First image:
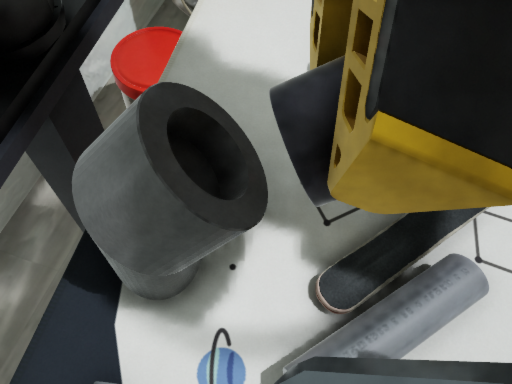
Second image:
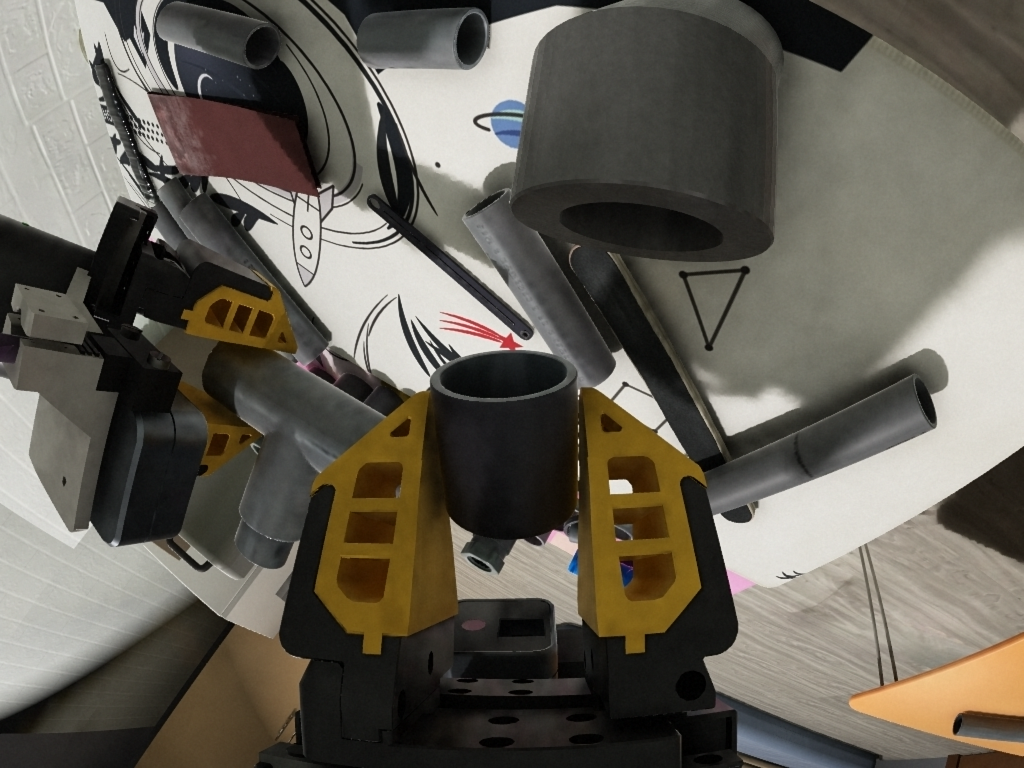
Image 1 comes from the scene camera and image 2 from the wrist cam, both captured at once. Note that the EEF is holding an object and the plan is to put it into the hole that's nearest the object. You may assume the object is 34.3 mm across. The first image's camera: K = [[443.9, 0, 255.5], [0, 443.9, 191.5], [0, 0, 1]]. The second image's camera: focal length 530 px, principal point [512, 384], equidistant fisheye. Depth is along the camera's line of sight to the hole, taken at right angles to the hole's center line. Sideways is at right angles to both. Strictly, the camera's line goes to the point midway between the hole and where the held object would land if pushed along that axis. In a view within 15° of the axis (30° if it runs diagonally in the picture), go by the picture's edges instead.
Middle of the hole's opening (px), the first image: [210, 152]
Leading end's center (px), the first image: [293, 148]
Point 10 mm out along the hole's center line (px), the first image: [230, 137]
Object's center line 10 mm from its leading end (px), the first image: [328, 134]
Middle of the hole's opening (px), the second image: [640, 229]
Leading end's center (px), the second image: [503, 372]
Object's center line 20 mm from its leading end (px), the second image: [508, 448]
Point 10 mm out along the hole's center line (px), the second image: [635, 272]
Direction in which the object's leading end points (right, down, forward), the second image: [-0.05, -0.93, -0.37]
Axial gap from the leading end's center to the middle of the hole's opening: 37.0 mm
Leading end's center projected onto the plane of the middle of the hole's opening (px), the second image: [526, 216]
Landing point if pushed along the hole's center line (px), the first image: [203, 209]

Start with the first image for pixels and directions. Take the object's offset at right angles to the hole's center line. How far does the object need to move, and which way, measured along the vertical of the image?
14.0 mm toward the top

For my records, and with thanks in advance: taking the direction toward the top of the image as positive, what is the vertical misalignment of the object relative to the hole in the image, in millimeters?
-14.0 mm

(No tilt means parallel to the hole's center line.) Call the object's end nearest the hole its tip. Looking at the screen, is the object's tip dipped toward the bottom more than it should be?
No

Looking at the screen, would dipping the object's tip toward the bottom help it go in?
Yes

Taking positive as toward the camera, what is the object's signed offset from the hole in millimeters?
+22.9 mm

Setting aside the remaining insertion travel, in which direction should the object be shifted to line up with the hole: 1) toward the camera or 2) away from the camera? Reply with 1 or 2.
2

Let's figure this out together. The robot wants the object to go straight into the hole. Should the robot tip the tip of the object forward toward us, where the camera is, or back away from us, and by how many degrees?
Back away from us, 16.9 degrees.

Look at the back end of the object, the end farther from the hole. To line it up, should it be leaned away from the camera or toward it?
Toward it
